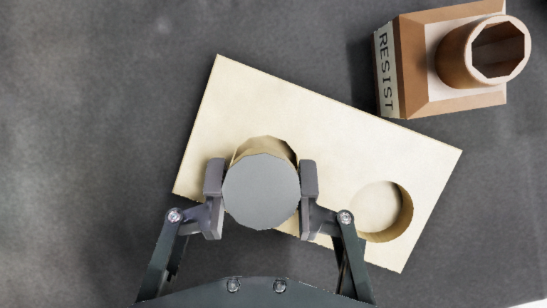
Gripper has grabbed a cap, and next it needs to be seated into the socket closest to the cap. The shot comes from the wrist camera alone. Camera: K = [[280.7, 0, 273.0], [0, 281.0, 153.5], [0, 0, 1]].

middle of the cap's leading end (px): (262, 179)
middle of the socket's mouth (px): (264, 169)
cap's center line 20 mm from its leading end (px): (261, 191)
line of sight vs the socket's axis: 13.7°
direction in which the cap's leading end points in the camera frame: [-0.01, -0.16, 0.99]
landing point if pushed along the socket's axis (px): (263, 174)
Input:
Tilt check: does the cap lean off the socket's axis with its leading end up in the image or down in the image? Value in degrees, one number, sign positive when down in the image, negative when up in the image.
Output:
1.2
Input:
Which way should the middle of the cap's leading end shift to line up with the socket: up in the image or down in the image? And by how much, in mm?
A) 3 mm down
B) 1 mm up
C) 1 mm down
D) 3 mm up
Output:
D
